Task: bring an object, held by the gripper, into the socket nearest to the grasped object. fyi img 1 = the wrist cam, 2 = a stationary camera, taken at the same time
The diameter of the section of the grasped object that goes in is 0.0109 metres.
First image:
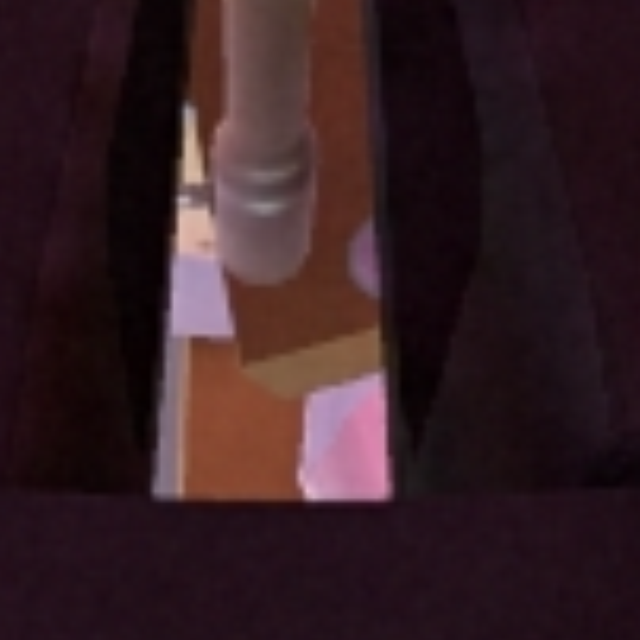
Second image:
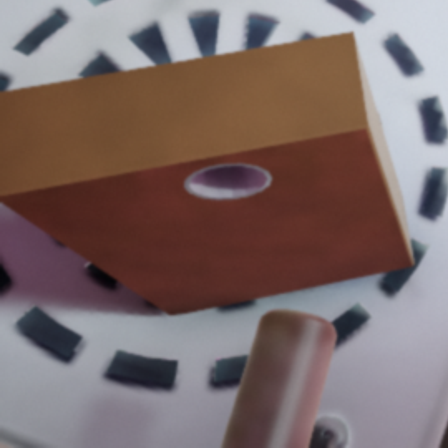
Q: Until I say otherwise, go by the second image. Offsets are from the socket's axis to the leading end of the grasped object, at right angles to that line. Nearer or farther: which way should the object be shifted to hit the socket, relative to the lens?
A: Farther
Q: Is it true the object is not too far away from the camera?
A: Yes
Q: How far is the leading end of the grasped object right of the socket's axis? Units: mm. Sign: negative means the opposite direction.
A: 8.5
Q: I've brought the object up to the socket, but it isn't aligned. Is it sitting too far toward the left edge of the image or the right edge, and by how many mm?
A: The right edge, 8.5 mm
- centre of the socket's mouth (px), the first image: (397, 253)
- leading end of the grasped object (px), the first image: (262, 245)
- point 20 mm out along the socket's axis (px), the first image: (348, 206)
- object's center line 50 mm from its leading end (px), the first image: (267, 87)
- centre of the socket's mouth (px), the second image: (228, 182)
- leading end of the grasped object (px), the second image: (300, 321)
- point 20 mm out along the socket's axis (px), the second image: (237, 301)
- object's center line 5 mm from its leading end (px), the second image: (291, 354)
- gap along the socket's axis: 26.4 mm
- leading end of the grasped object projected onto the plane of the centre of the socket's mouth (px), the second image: (283, 158)
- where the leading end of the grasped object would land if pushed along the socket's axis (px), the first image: (333, 305)
